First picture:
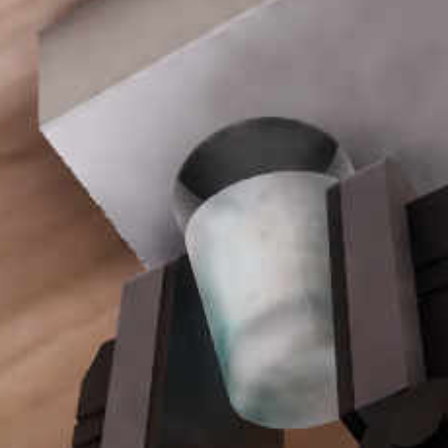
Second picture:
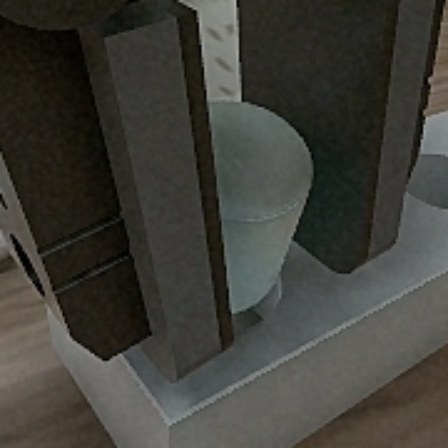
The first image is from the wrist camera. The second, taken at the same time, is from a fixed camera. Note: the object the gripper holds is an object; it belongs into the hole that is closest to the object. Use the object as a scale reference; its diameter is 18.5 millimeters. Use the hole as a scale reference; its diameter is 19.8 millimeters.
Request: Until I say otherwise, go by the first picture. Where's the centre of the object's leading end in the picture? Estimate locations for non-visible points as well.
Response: (272, 224)
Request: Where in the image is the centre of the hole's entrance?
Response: (265, 196)
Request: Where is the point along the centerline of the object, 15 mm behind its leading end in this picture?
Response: (302, 347)
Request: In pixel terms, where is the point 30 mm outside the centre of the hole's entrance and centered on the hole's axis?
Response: (301, 372)
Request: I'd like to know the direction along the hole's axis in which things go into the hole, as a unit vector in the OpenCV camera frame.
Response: [-0.08, -0.49, 0.87]
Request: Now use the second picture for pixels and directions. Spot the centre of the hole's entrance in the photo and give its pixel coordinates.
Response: (209, 281)
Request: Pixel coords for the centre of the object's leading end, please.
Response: (211, 249)
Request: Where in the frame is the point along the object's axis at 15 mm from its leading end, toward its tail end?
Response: (232, 182)
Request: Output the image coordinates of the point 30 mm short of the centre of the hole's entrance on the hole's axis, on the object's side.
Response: (219, 71)
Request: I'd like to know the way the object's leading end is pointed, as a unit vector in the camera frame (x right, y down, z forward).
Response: [-0.26, 0.53, 0.81]
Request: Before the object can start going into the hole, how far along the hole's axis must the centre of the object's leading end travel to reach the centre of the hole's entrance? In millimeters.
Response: 5.5 mm
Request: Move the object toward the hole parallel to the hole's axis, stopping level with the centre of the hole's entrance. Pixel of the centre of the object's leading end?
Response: (210, 281)
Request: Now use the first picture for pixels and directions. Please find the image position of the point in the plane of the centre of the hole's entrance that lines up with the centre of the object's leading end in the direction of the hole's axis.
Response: (266, 196)
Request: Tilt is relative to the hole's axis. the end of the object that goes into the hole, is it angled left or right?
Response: left
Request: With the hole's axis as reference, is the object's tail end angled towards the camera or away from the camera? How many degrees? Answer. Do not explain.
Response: away, 21.5°
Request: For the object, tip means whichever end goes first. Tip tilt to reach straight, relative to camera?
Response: 21.5° away from the camera.
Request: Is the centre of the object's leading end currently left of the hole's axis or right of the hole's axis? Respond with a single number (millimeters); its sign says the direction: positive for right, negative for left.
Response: 0.1
